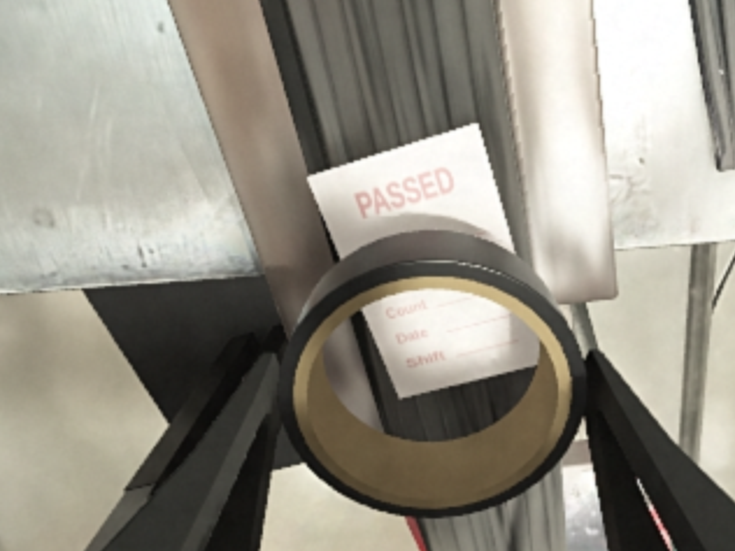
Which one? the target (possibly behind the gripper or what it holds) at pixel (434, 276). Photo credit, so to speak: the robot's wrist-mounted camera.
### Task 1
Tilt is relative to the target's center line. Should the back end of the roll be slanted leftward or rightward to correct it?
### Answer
It should be slanted leftward.
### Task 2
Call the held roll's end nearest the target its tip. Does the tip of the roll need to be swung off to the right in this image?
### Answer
Yes.
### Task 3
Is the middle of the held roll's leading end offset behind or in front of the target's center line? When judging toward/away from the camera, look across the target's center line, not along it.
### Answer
behind
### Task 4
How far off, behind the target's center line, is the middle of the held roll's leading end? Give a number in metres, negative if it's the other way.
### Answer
0.0177
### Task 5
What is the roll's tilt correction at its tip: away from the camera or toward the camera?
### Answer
The tip needs 2° toward the camera.
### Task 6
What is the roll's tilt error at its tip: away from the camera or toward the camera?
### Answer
The tip is off by 2° away from the camera.
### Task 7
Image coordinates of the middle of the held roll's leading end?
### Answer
(431, 354)
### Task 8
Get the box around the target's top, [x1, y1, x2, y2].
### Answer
[305, 122, 548, 400]
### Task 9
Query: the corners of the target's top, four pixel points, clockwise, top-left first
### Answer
(305, 176), (478, 122), (548, 364), (398, 400)
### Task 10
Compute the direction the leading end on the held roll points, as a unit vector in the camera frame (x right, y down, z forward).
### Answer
[-0.01, -0.31, 0.95]
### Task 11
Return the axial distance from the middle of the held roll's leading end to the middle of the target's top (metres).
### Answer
0.0187
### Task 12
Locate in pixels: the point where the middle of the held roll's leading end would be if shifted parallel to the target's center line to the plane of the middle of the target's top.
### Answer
(432, 322)
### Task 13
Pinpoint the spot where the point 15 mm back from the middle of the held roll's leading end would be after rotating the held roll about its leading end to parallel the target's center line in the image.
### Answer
(429, 386)
